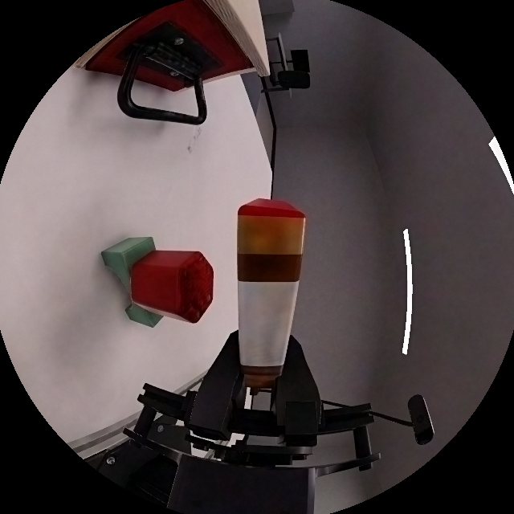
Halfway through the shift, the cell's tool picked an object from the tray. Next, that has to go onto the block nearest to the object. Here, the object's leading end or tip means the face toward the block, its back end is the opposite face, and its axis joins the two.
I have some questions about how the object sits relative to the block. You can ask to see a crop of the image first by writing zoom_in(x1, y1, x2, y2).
zoom_in(60, 160, 320, 420)
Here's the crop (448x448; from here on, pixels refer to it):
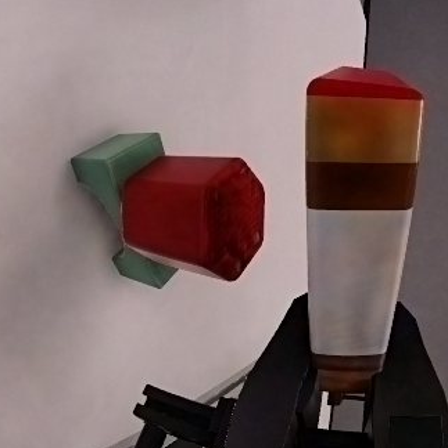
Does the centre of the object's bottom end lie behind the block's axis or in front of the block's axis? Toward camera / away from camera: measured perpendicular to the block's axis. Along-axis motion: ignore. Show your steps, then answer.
Leading end at [322, 227], block at [240, 220]
Gap along the axis ≈ 34.9 mm
Pushed straight on, it lands at [208, 214]
Its miss has a component of 32.3 px toward the viewer
Scale that way ≈ 1.76 px/mm
Offset = 32.3 / 1.76 = 18.4 mm
So: in front
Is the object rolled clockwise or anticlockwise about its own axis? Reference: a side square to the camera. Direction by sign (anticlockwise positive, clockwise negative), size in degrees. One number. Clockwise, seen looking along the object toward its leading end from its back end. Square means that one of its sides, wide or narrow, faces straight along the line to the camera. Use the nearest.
+33
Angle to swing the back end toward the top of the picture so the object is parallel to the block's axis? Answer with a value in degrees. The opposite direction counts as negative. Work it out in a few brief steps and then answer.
Leading end at [322, 227]
10 mm back along its center line: [363, 230]
If it were straight, that would be at [362, 231]
The difference has a component of 0.5 px toward the top of the picture
At about 4.1 px/mm, that's 0.5 / 4.1 = 0.1 mm
Its back end leans asin(0.1 / 10) = 1° that way, so its leading end points toward the bottom of the picture
So: -1
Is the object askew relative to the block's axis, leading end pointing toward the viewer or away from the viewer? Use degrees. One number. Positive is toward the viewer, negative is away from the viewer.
+11
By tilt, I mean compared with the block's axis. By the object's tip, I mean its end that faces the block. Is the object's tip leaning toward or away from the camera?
It's leaning toward the camera.
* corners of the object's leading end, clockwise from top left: [301, 80], [336, 63], [330, 277], [310, 393]
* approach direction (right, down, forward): [-0.97, -0.04, 0.25]
